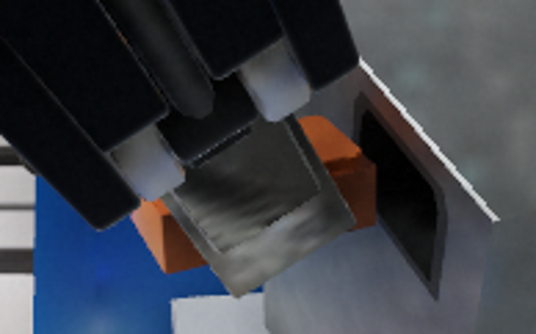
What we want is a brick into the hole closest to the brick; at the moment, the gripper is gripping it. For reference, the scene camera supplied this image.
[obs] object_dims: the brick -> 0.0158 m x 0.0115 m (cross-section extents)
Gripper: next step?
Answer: Swing the brick's rear end 3° toward the bottom of the picture and 3° to the far side, pivoting on its leading end. Roll it 14° clockwise, as seen from its rear end. Move the brick 5 mm toward the bottom of the picture and 5 mm to the near side. Then guide it straight in.
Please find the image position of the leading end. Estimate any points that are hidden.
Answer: (350, 164)
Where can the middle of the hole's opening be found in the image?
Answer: (395, 189)
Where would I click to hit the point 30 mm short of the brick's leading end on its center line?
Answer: (156, 209)
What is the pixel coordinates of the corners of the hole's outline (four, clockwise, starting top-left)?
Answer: (362, 101), (440, 197), (429, 282), (356, 183)
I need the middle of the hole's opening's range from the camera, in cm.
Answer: 16.1 cm
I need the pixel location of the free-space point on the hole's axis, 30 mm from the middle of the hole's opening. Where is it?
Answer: (194, 246)
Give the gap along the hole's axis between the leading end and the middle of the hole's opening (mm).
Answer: 3 mm
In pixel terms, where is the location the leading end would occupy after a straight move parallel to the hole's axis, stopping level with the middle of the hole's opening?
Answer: (368, 159)
